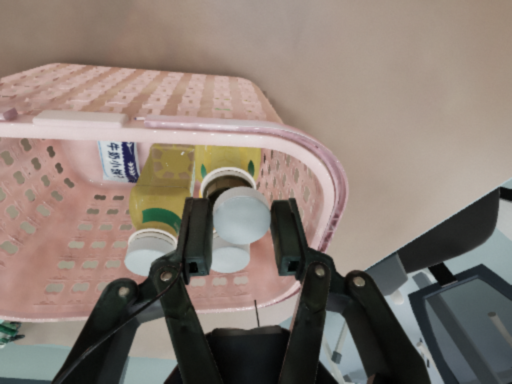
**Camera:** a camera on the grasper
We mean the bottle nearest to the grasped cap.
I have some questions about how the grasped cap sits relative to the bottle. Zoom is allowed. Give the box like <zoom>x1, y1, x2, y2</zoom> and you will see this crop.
<zoom>190, 130, 300, 240</zoom>
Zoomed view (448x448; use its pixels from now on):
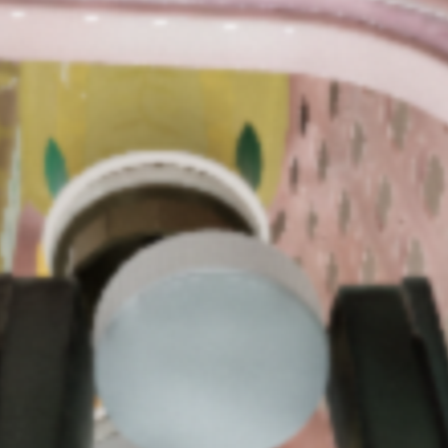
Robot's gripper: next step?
Swing the grasped cap's rear end 13° away from the camera, pivoting on its leading end. Shift the grasped cap 8 mm left. Then guide it straight on.
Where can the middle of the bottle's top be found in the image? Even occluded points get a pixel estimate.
(160, 302)
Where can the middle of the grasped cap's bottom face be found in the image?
(209, 332)
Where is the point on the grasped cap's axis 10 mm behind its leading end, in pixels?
(212, 365)
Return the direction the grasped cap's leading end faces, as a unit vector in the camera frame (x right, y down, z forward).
[-0.10, -0.45, 0.89]
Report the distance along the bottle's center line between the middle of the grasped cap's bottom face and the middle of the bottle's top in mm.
9 mm
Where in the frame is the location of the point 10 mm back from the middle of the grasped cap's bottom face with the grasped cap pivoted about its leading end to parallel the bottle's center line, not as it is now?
(213, 375)
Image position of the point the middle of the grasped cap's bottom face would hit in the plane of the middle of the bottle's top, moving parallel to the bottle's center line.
(206, 298)
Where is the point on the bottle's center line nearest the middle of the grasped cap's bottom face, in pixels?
(161, 336)
